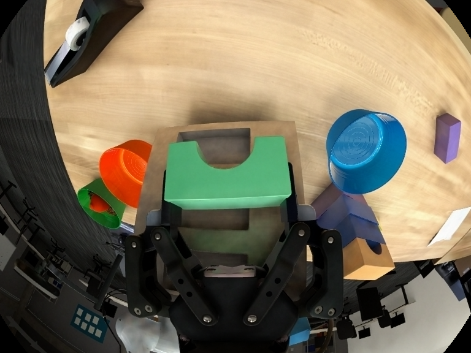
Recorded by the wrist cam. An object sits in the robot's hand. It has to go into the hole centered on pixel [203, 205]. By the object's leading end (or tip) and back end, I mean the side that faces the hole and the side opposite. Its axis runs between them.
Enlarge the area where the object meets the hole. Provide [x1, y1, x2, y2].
[100, 83, 370, 353]
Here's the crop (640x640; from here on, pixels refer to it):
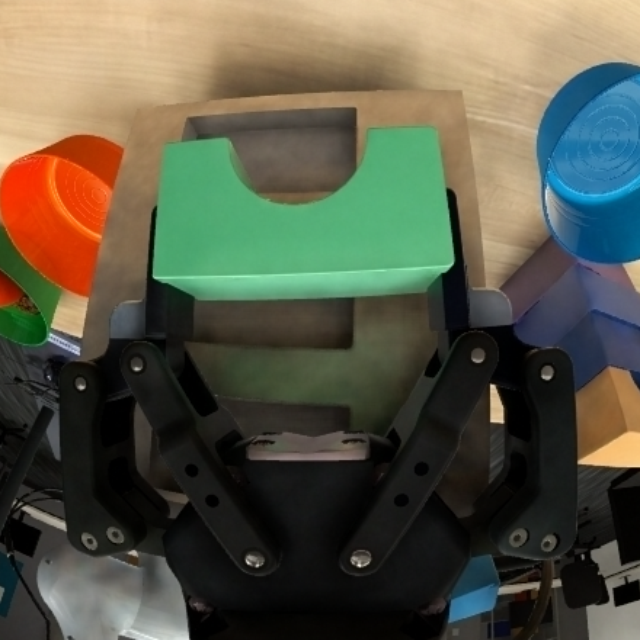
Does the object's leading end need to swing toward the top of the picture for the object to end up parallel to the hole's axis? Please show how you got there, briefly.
Leading end at (310, 240)
30 mm back along its center line: (298, 209)
If it were straight, that would be at (293, 199)
The difference has a component of 10.2 px toward the bottom of the picture
At about 3.39 px/mm, that's 10.2 / 3.39 = 3.0 mm
Its back end leans asin(3.0 / 30) = 6° that way, so its leading end points toward the top of the picture
Final answer: no
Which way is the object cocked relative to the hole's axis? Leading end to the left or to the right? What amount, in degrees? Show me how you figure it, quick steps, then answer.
Leading end at (310, 240)
30 mm back along its center line: (298, 209)
If it were straight, that would be at (293, 199)
The difference has a component of 5.6 px to the right
At about 3.74 px/mm, that's 5.6 / 3.74 = 1.5 mm
Its back end leans asin(1.5 / 30) = 3° that way, so its leading end points to the left
Final answer: 3 degrees left
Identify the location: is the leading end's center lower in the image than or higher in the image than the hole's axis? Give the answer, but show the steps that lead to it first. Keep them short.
Leading end at (310, 240), hole at (246, 289)
Gap along the axis ≈ 13.6 mm
Pushed straight in, it lands at (315, 254)
Its miss has a component of 33.0 px toward the top of the picture
Scale that way ≈ 2.69 px/mm
Offset = 33.0 / 2.69 = 12.3 mm
Final answer: higher
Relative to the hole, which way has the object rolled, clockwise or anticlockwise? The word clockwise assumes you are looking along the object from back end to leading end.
anticlockwise
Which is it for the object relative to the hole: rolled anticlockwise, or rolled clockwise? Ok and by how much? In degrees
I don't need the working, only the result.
4 degrees anticlockwise
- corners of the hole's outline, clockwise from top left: (160, 236), (355, 236), (352, 350), (143, 337)
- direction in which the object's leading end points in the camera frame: [0.08, 0.31, 0.95]
